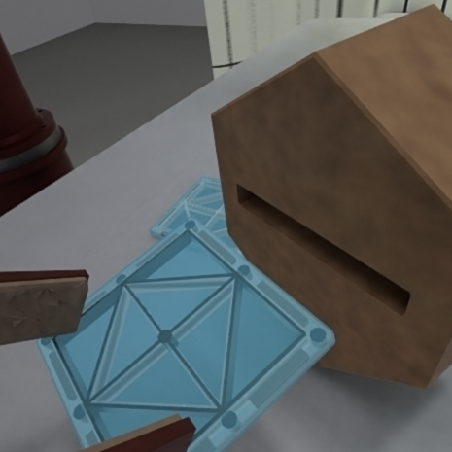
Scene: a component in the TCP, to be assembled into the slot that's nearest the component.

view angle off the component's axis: 76 degrees
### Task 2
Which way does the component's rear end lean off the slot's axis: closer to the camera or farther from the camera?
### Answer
farther
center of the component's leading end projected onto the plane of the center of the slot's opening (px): (297, 239)
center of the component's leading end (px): (252, 267)
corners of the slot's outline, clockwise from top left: (236, 182), (411, 293), (403, 317), (238, 204)
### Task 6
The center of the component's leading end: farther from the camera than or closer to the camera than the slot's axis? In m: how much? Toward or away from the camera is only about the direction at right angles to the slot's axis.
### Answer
farther, 0.0049 m
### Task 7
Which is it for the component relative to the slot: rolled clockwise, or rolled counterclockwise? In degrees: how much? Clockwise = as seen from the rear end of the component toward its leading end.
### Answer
clockwise, 1 degree
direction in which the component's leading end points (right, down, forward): [0.75, -0.63, 0.19]
